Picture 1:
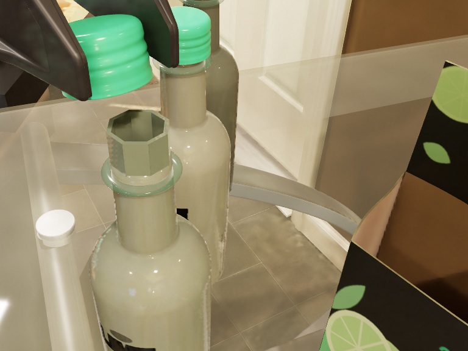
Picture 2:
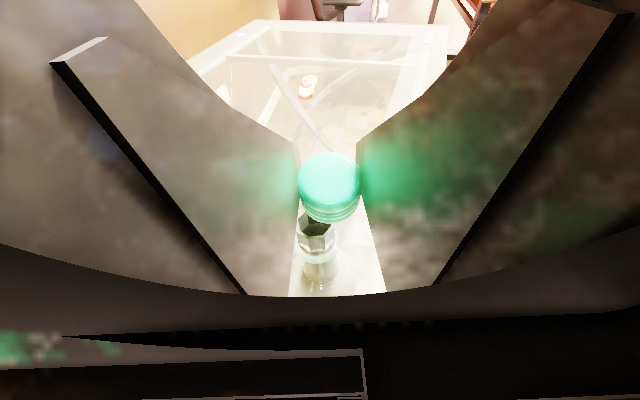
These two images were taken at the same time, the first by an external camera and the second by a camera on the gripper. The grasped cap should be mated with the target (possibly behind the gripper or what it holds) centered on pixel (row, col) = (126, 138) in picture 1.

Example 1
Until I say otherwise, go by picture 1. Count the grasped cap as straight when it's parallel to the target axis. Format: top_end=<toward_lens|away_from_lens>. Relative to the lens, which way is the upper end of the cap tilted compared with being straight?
top_end=away_from_lens
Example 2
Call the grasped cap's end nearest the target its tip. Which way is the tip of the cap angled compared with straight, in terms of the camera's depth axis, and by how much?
Toward the camera, 13°
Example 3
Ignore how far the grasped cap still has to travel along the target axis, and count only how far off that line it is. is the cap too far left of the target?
yes
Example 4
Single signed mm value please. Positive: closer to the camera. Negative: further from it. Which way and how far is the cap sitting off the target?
4.4
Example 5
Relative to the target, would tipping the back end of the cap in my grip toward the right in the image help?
Yes
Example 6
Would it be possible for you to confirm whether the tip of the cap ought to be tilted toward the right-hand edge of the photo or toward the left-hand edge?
It ought to be tilted toward the left-hand edge.
